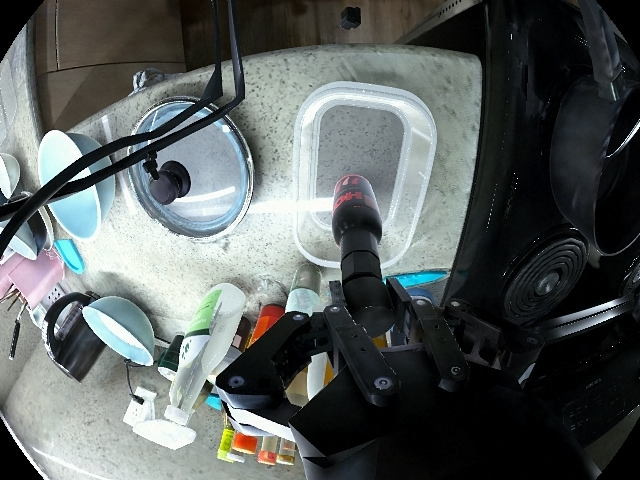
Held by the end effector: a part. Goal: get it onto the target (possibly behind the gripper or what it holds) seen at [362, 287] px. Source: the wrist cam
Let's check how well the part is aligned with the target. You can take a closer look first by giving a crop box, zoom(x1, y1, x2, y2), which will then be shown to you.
zoom(330, 250, 430, 350)
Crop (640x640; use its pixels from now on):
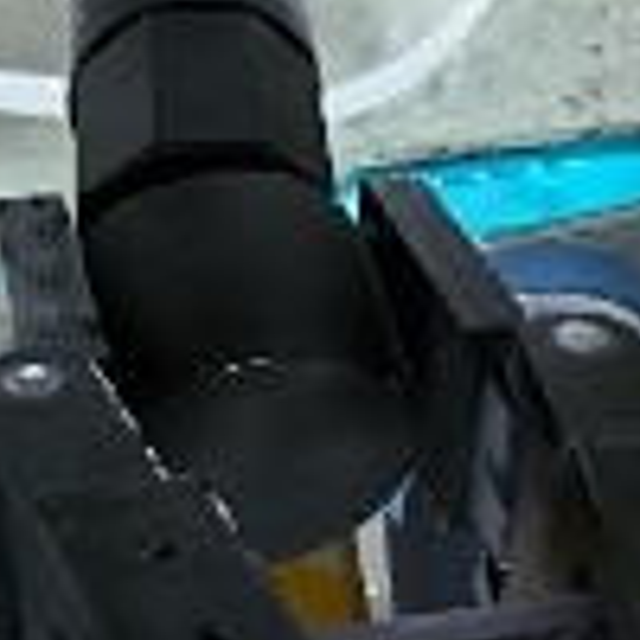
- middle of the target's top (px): (205, 237)
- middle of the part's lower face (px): (209, 292)
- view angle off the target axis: 45°
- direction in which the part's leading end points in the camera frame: [-0.04, -0.52, 0.86]
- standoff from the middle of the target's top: 3.3 mm
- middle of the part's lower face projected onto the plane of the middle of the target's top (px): (208, 269)
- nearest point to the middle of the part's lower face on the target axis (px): (206, 260)
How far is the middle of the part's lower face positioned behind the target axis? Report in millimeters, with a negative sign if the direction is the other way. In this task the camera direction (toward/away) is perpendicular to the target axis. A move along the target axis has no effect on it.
4.9
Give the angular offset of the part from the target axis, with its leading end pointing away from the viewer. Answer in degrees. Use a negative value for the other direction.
2
